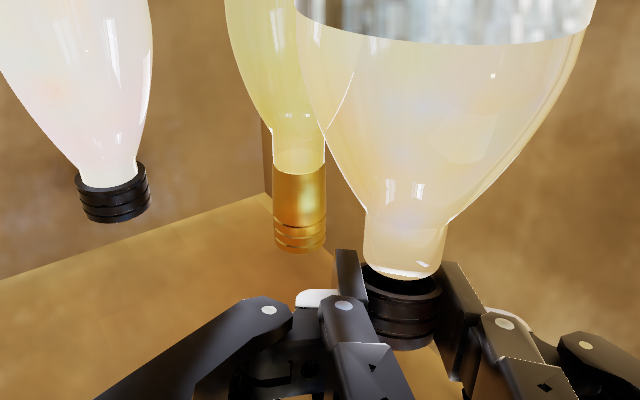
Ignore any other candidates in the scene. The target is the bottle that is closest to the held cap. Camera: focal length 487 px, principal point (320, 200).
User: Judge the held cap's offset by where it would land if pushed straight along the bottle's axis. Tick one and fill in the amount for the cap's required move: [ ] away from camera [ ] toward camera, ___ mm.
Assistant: Away from camera, 4.1 mm

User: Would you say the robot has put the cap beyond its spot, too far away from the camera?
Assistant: No

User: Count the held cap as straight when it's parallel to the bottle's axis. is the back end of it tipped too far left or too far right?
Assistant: left

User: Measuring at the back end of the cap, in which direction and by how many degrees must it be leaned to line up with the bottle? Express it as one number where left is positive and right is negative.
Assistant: -2°

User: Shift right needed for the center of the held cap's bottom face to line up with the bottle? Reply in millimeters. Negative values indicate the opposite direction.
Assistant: 0.4

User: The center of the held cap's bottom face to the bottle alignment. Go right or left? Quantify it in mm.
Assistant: Right, 0.4 mm

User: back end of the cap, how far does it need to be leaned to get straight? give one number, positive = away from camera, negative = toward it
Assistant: +20°

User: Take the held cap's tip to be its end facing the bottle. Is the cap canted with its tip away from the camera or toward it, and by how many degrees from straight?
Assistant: Tip away from the camera, 20°

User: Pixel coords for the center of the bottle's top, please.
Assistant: (401, 253)

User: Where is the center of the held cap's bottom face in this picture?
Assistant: (397, 277)

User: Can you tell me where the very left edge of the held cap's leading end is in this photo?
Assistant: (352, 269)

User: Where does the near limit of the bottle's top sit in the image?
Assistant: (398, 279)

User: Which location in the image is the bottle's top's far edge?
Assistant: (404, 230)

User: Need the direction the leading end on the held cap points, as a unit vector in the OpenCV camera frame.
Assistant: [0.12, -0.96, -0.26]

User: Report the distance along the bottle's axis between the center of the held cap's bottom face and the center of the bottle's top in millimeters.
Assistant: 7.1 mm

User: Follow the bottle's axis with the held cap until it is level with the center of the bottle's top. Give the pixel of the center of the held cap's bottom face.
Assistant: (399, 261)
